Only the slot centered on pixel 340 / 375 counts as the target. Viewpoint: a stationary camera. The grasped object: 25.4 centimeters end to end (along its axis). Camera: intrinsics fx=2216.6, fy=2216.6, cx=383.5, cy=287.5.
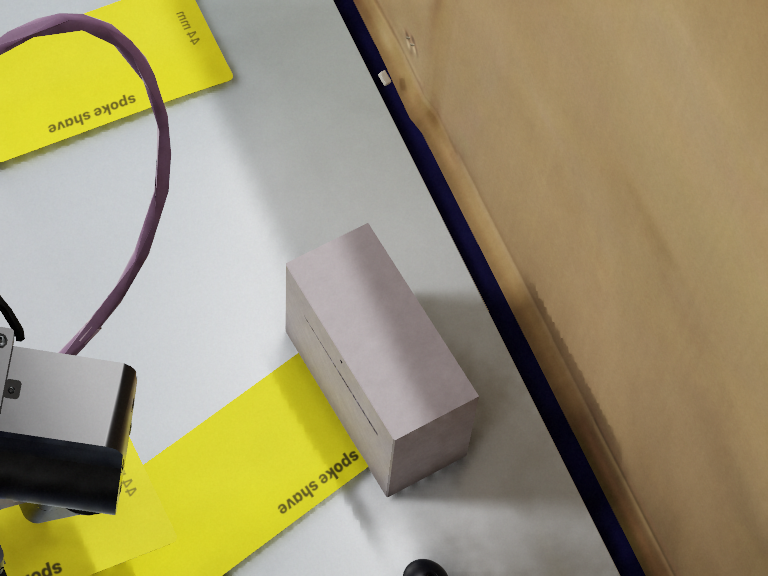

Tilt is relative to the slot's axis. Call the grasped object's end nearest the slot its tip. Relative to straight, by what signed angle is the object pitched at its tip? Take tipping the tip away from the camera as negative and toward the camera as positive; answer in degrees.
-5.4°

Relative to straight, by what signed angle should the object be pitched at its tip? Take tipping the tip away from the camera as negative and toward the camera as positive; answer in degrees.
+5.4°

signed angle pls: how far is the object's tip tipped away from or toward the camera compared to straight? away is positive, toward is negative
+5.4°

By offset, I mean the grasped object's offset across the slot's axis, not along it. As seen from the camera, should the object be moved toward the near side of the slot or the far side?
far

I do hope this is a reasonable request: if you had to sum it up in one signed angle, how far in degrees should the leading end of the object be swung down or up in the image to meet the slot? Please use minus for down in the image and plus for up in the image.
+5.7°
